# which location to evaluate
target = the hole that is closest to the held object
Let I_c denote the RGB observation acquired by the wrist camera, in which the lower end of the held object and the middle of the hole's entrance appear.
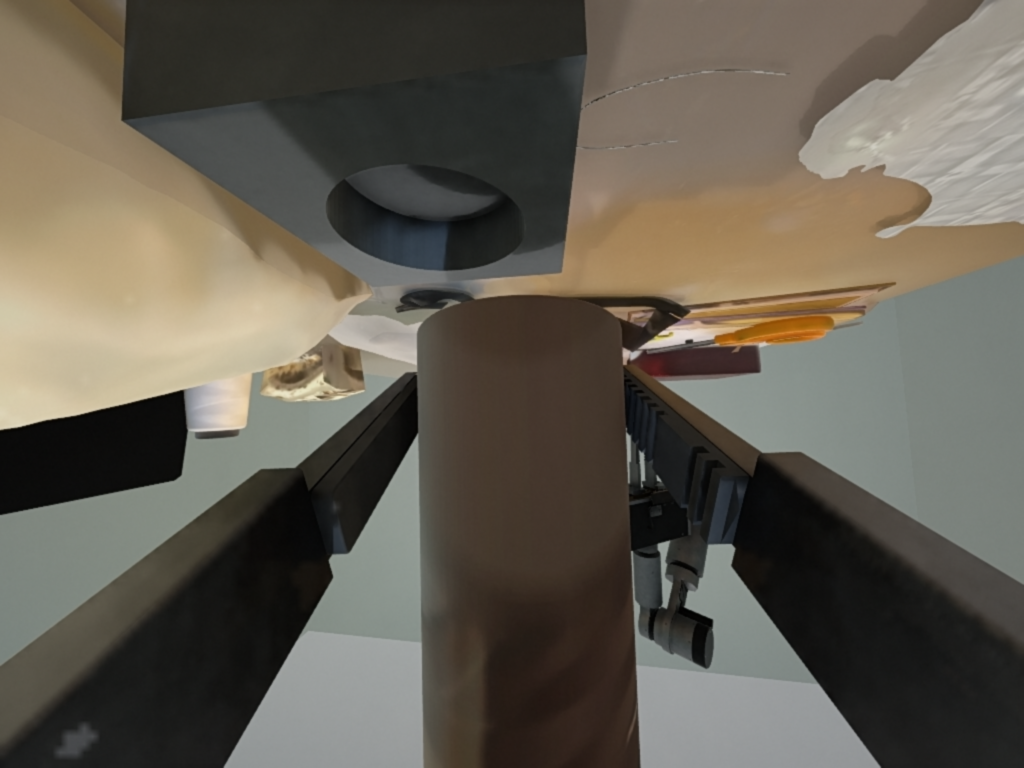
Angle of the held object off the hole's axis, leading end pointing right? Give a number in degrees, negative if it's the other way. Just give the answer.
1

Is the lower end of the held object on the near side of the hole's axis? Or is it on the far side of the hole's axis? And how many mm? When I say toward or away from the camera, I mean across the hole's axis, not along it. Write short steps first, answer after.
Leading end at x=518, y=336, hole at x=432, y=232
Gap along the axis ≈ 34.5 mm
Pushed straight in, it lands at x=514, y=220
Its miss has a component of 14.1 px to the near side
Scale that way ≈ 1.79 px/mm
Offset = 14.1 / 1.79 = 7.9 mm
=> 7.9 mm to the near side

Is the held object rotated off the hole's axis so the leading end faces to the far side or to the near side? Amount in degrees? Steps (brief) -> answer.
If it were straight, the held object would be seen about 78° from end-on
It's seen about 71° from end-on
Its rear end leans 78 - 71 = 7° to the near side, so its leading end points to the far side
=> 7° to the far side

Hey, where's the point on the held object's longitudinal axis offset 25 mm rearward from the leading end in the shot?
x=521, y=423

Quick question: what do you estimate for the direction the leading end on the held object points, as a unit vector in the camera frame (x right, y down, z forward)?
[-0.03, -0.98, 0.18]

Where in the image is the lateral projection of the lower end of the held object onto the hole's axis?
x=434, y=342
